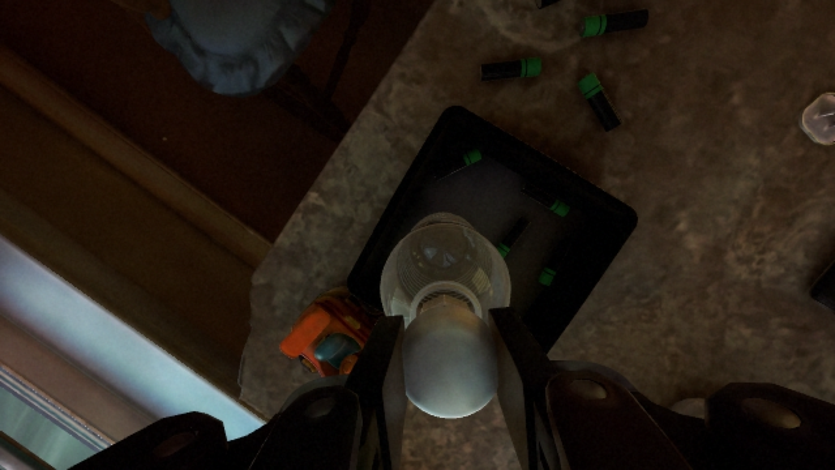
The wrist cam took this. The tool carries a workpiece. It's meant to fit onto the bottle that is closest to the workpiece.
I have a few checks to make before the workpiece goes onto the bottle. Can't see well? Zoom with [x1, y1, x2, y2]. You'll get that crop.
[380, 270, 550, 440]
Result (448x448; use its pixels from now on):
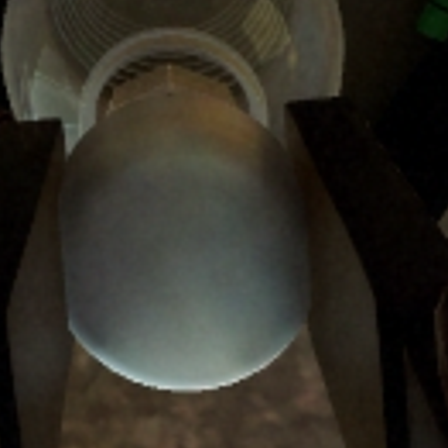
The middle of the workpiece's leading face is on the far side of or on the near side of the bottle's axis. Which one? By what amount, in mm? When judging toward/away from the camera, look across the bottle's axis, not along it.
near side, 3 mm
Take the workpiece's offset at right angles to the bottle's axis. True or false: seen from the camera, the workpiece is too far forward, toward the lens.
True
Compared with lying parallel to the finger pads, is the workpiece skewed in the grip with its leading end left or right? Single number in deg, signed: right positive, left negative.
0
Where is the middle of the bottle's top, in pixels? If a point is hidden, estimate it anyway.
(174, 161)
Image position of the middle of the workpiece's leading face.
(178, 215)
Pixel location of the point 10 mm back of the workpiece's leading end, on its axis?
(182, 264)
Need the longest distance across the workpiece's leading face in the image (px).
252 px
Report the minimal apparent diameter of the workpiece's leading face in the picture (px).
239 px
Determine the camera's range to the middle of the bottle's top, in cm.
11.7 cm
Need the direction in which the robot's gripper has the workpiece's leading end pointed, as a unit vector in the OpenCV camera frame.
[0.05, -0.11, 0.99]
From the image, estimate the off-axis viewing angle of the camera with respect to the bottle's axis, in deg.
24°
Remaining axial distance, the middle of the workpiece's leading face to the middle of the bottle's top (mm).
21 mm
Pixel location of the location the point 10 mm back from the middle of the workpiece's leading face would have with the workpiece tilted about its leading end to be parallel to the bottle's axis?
(180, 266)
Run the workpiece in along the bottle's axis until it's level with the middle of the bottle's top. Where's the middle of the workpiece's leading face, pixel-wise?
(175, 139)
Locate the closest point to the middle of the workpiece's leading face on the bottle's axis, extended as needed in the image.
(177, 242)
